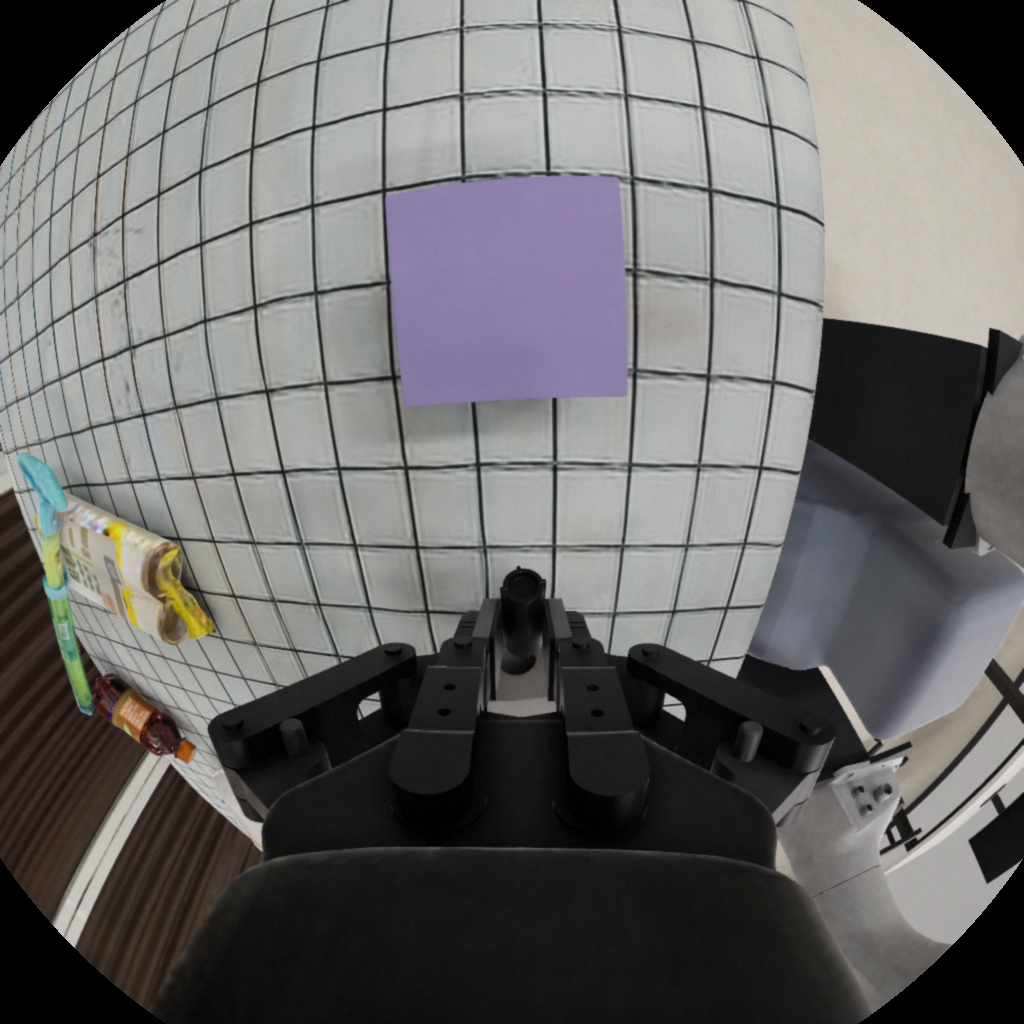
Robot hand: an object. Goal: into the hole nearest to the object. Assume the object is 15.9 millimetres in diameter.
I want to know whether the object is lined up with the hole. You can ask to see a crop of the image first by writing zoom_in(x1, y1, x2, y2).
zoom_in(450, 580, 590, 720)
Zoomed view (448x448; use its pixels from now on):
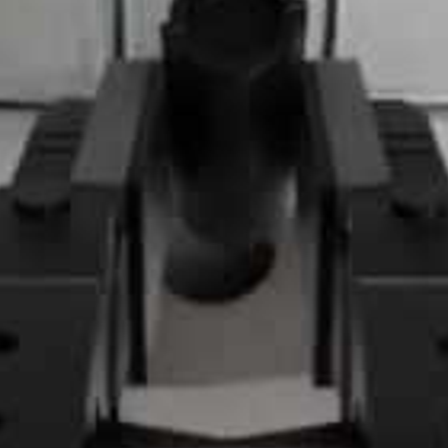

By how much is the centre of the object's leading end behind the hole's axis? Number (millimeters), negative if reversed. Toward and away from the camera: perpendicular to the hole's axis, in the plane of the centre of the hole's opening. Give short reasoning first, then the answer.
Leading end at x=234, y=191, hole at x=211, y=243
Gap along the axis ≈ 21.9 mm
Pushed straight in, it lands at x=243, y=255
Its miss has a component of 17.0 px toward the viewer
Scale that way ≈ 6.37 px/mm
Offset = 17.0 / 6.37 = 2.7 mm
Answer: -2.7

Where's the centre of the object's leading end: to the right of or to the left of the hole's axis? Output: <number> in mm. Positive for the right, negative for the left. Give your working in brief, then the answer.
Leading end at x=234, y=191, hole at x=211, y=243
Gap along the axis ≈ 21.9 mm
Pushed straight in, it lands at x=243, y=255
Its miss has a component of 29.3 px to the right
Scale that way ≈ 7.04 px/mm
Offset = 29.3 / 7.04 = 4.2 mm
Answer: 4.2

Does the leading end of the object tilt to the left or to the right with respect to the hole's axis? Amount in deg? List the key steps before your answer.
Leading end at x=234, y=191
30 mm back along its center line: x=234, y=73
If it were straight, that would be at x=216, y=77
The difference has a component of 18.2 px to the right
At about 9.13 px/mm, that's 18.2 / 9.13 = 2.0 mm
Its back end leans asin(2.0 / 30) = 4° that way, so its leading end points to the left
Answer: 4° left
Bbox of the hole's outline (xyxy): [146, 185, 277, 303]
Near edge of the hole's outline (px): x=222, y=303
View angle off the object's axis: 26°
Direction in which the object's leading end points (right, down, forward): [0.02, 0.68, 0.73]
